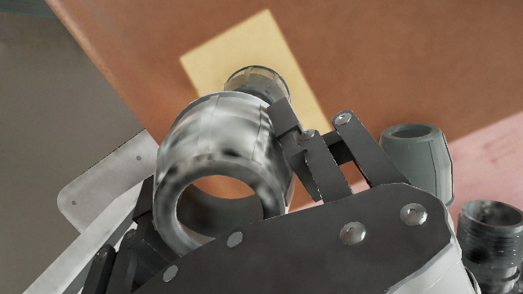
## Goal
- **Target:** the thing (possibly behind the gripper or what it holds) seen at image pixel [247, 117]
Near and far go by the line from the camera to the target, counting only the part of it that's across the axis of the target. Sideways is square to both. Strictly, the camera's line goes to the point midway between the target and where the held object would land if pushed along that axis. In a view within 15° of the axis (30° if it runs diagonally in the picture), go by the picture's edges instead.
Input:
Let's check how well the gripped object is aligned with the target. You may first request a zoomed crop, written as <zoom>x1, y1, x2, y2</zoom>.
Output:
<zoom>100, 0, 340, 240</zoom>
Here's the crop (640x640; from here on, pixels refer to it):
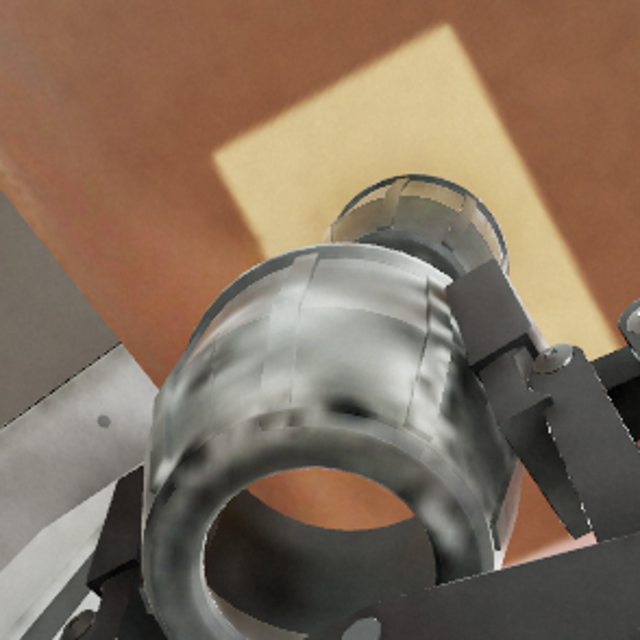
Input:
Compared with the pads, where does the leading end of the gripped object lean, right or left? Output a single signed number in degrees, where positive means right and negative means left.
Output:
0
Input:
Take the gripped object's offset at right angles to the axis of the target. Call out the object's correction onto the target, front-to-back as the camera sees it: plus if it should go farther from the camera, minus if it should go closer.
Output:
+5 mm
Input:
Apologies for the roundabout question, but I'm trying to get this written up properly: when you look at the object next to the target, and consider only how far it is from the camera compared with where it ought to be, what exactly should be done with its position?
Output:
Move it farther from the camera
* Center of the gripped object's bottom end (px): (347,405)
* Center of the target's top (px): (394,313)
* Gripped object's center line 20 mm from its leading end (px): (337,465)
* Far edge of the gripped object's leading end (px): (285,537)
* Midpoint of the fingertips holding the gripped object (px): (338,435)
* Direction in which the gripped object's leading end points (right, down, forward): [-0.02, -0.36, 0.93]
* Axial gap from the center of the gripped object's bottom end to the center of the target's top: 69 mm
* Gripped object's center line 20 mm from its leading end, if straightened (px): (320,462)
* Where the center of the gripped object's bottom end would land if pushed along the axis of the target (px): (403,290)
